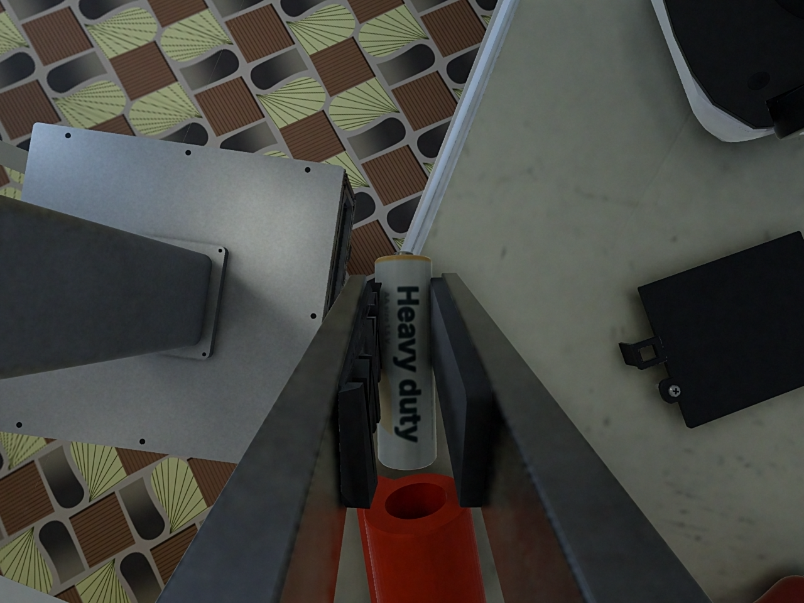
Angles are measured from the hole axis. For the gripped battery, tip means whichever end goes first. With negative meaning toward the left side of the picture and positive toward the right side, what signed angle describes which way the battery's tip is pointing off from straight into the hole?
-8.1°
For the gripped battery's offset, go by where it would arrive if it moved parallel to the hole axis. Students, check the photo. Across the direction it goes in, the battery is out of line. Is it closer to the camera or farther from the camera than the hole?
Closer
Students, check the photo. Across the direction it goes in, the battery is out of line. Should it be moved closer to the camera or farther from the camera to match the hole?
Farther
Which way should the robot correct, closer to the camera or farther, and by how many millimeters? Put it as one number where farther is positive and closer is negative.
+2.7 mm
